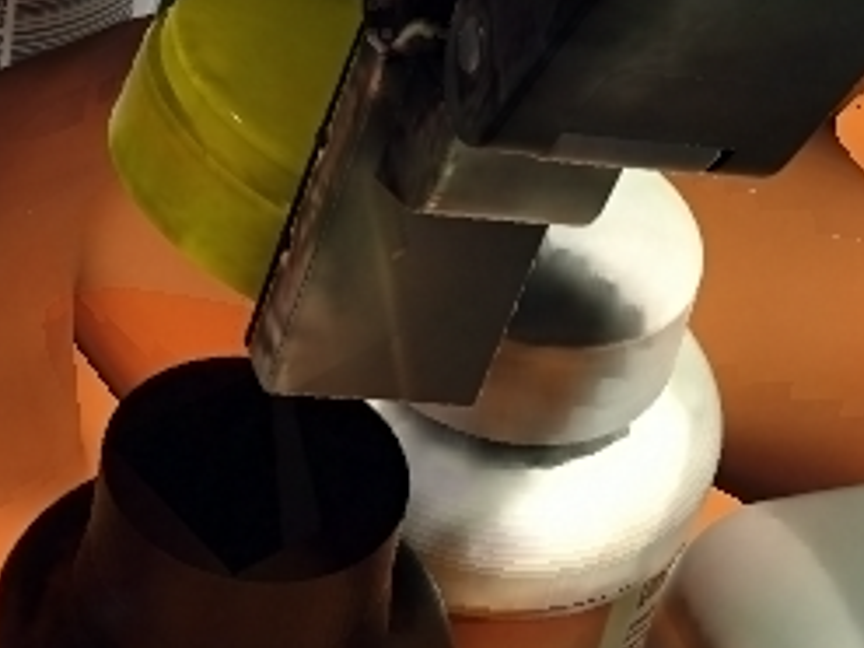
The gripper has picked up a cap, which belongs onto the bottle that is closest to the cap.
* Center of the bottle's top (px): (256,466)
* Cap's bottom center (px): (302,206)
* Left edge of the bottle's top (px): (101,436)
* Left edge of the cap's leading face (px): (109,117)
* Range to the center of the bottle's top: 37.5 cm
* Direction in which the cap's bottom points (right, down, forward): [-0.45, 0.74, 0.50]
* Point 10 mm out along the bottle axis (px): (269,397)
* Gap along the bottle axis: 35.2 mm
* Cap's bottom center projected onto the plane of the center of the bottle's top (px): (253,461)
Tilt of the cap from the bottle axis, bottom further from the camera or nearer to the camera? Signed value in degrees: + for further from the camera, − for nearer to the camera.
-12
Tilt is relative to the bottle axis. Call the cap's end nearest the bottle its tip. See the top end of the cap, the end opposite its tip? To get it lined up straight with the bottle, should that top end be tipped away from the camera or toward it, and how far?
Toward the camera, 12 degrees.
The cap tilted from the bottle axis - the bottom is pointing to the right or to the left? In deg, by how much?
Left, 16°
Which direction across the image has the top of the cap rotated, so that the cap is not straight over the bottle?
Right
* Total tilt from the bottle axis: 20°
